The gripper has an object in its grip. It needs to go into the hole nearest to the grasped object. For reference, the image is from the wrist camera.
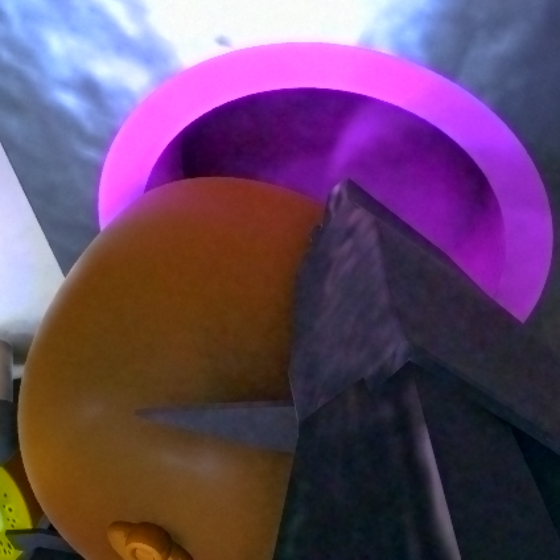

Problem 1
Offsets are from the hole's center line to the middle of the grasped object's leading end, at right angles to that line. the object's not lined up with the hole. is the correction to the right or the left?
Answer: to the right
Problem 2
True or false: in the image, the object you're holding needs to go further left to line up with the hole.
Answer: False
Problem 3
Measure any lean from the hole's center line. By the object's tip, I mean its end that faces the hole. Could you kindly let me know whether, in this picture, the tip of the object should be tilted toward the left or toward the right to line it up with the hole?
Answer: The tip should be tilted toward the left.
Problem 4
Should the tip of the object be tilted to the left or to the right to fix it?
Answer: The tip should be tilted to the left.
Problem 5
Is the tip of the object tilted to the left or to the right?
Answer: The tip is tilted to the right.
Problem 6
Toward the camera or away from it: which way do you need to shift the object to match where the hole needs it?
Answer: Toward
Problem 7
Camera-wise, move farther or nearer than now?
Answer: Nearer
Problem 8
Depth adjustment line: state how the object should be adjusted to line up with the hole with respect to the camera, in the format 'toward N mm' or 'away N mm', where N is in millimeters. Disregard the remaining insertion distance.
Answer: toward 9.1 mm
